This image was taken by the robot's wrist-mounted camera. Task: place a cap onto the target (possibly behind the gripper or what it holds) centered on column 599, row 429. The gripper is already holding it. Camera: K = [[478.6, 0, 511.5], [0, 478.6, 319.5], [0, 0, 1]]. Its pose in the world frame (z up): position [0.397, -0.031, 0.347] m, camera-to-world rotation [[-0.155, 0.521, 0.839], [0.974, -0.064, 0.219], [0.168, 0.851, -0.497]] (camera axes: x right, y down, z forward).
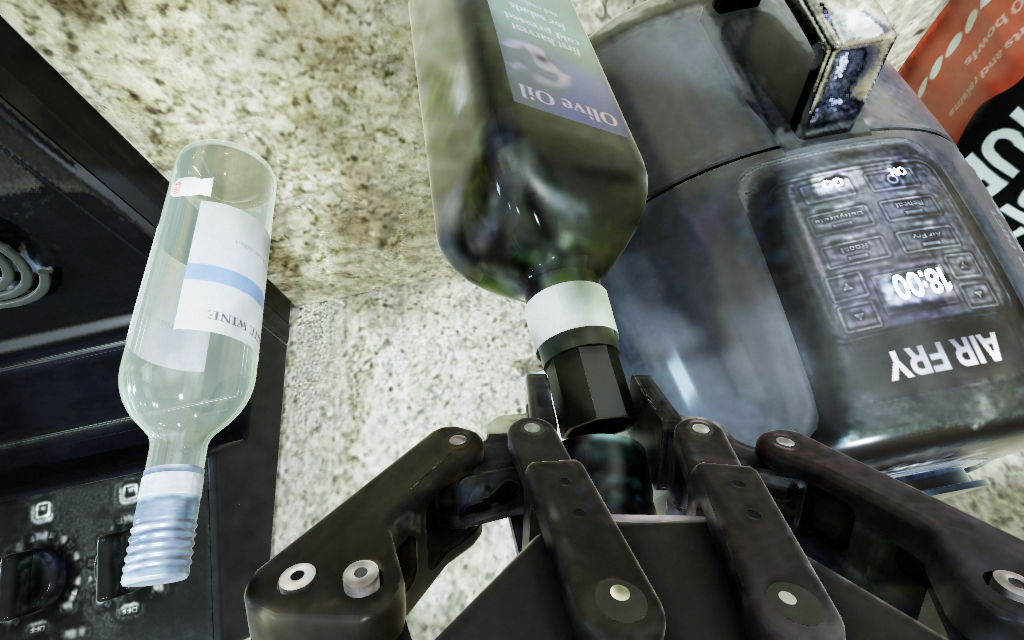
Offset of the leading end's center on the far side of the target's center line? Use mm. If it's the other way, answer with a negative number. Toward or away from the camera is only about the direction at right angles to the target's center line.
-4.7
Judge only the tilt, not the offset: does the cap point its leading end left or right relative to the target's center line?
right
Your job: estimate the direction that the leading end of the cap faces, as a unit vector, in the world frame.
[0.14, 0.20, -0.97]
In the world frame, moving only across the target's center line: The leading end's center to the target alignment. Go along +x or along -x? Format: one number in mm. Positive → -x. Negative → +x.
-3.1
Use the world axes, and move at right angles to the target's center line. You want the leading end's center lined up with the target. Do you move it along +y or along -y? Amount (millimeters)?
+y, 5.0 mm
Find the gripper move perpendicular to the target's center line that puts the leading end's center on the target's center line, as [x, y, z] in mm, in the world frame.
[3.1, 5.0, 0.0]
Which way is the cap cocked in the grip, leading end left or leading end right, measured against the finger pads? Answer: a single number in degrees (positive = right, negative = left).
0
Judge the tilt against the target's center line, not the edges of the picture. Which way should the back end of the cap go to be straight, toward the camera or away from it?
Away from the camera, by 12°.
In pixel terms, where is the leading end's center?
(595, 456)
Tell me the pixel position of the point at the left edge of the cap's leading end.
(546, 461)
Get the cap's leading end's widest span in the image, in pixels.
100 px
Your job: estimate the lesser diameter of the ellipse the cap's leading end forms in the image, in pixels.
42 px
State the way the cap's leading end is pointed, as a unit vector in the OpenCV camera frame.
[0.01, -0.76, 0.65]
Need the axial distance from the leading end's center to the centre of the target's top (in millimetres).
9.2 mm
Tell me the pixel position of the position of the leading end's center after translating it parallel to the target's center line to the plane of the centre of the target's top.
(588, 428)
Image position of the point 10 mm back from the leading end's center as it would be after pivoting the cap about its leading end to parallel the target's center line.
(603, 489)
